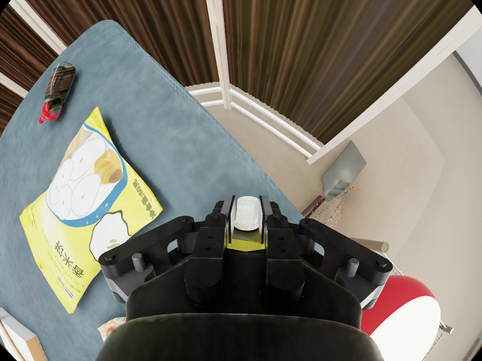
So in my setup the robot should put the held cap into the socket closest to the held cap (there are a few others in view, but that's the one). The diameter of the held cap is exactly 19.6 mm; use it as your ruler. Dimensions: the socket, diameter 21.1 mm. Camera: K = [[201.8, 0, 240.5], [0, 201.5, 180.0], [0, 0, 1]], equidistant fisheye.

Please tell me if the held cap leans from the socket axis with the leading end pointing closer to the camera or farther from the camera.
farther
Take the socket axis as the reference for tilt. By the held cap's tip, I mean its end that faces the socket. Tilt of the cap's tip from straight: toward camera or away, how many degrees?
Away, 4.6°
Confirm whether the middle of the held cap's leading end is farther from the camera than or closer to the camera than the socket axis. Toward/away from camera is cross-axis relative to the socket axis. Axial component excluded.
closer
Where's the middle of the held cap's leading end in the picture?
(246, 225)
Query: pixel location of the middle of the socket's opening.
(245, 227)
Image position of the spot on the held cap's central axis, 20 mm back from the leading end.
(247, 201)
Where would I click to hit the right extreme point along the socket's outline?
(258, 228)
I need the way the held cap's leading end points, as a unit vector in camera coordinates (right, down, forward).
[-0.02, 0.98, 0.19]
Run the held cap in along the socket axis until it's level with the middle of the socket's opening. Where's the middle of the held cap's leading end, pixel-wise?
(246, 230)
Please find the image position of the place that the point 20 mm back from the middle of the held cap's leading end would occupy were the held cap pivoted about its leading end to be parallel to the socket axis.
(249, 201)
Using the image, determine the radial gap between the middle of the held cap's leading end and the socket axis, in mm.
7.6 mm
